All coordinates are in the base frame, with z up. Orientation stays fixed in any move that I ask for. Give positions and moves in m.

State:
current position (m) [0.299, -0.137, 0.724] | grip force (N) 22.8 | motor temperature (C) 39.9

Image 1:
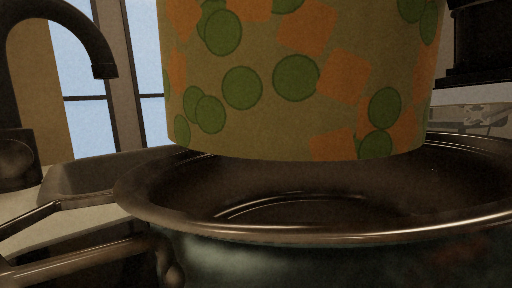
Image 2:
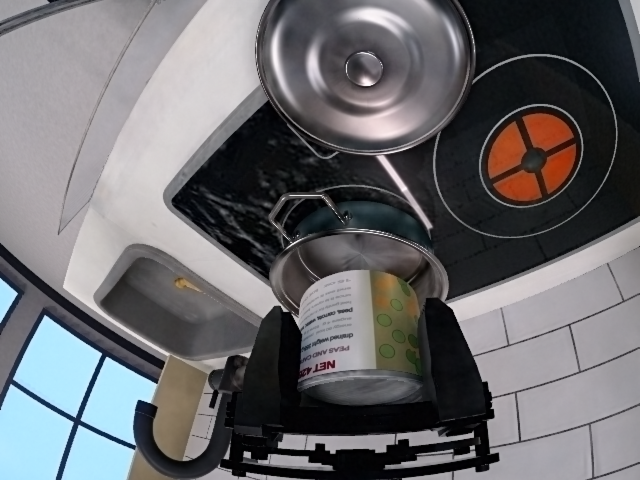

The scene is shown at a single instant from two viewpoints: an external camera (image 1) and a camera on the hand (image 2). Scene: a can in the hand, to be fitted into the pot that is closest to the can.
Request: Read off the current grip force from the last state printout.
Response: 22.8 N
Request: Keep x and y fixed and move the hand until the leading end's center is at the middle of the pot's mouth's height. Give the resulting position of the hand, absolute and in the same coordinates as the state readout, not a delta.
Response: [0.299, -0.137, 0.717]
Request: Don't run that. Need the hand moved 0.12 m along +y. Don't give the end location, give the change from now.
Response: [0.000, 0.120, 0.000]
